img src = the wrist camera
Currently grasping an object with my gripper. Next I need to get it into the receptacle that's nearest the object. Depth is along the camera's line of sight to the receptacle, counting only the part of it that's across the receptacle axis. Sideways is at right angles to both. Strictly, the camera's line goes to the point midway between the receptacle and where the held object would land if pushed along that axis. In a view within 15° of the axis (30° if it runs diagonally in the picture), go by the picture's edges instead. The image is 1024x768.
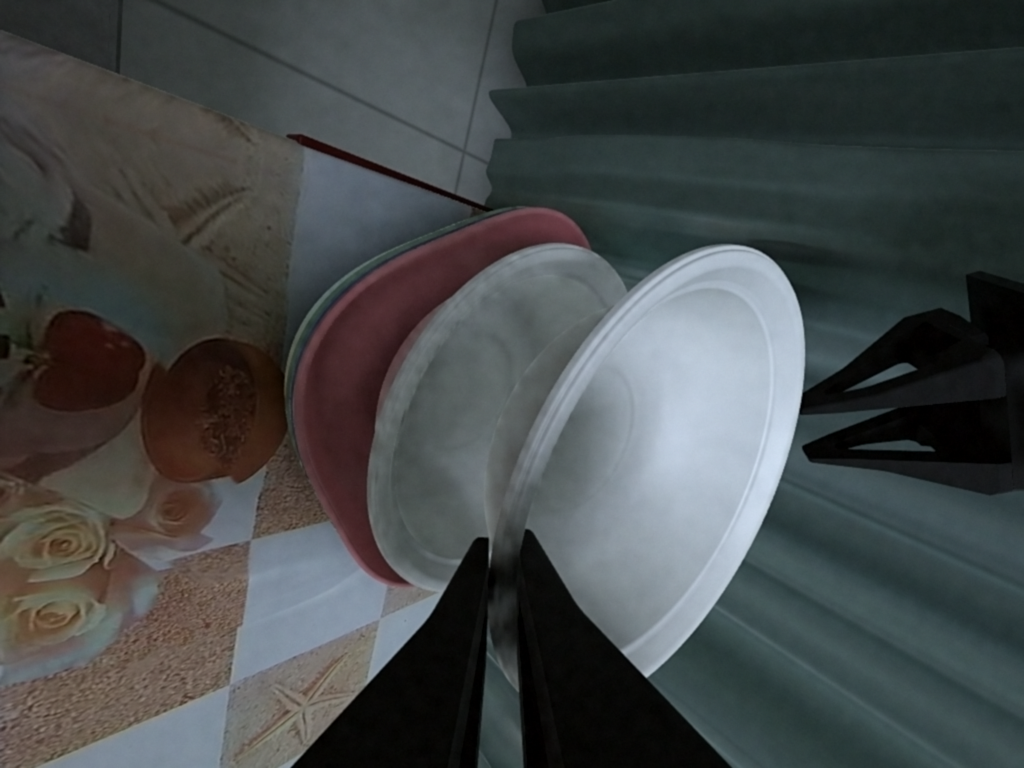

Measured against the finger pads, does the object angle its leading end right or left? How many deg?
37° left
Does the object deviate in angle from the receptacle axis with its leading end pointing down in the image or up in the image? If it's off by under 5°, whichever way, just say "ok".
ok
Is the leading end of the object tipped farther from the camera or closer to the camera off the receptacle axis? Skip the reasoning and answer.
Farther
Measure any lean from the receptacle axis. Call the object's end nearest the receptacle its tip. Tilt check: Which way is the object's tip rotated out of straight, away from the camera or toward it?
The tip is rotated 9° away from the camera.
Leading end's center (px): (580, 437)
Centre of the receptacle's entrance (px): (537, 431)
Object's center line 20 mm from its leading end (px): (624, 460)
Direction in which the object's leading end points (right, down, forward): [-0.62, -0.29, 0.73]
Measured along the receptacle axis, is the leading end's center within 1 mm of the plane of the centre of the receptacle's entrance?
No
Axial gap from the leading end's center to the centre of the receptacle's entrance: 17 mm
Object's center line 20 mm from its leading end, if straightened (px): (628, 462)
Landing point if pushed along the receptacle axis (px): (543, 418)
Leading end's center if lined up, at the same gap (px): (573, 451)
